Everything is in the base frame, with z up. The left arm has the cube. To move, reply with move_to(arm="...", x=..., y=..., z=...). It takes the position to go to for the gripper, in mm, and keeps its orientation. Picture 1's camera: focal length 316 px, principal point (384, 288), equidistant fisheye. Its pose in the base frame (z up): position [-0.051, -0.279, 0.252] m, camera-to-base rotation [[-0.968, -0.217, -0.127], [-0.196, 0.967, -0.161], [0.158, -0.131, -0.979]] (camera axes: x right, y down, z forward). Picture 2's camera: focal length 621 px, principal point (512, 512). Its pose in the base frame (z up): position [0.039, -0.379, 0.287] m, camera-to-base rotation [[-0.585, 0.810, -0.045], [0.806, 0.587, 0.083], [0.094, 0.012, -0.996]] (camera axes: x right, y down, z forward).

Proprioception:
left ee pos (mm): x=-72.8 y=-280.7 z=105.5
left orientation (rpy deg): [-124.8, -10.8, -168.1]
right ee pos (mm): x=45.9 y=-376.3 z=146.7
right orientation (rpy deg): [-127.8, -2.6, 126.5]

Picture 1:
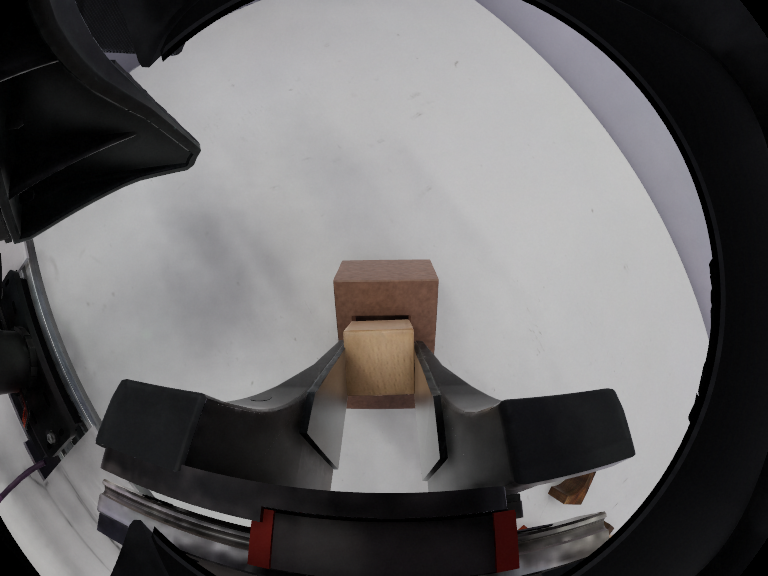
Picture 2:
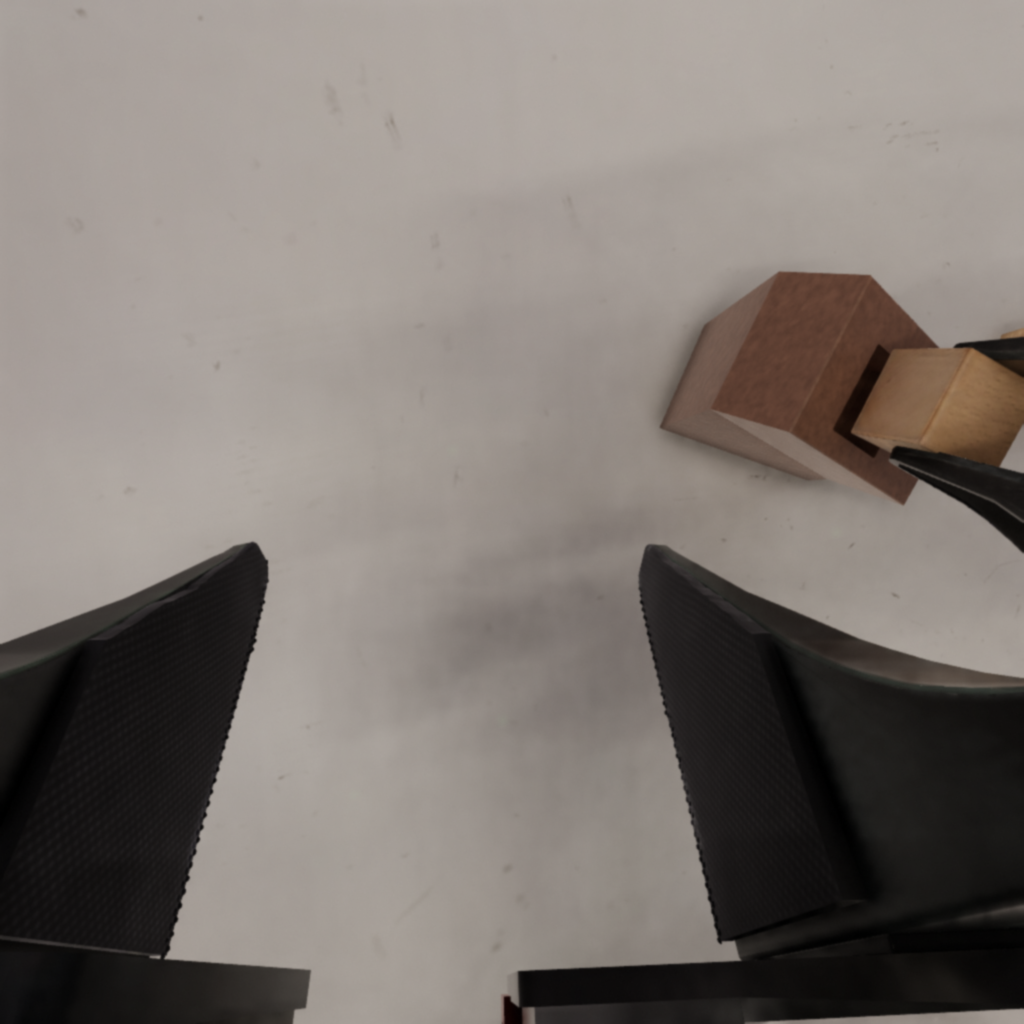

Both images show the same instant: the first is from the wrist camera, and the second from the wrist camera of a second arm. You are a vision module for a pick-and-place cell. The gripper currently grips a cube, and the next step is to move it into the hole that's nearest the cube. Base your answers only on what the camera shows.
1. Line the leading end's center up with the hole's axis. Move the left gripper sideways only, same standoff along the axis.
move_to(arm="left", x=-73.3, y=-279.0, z=104.5)
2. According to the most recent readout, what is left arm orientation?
[-124.8, -10.8, -168.1]
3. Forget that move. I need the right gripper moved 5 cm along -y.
move_to(arm="right", x=45.9, y=-426.3, z=146.7)
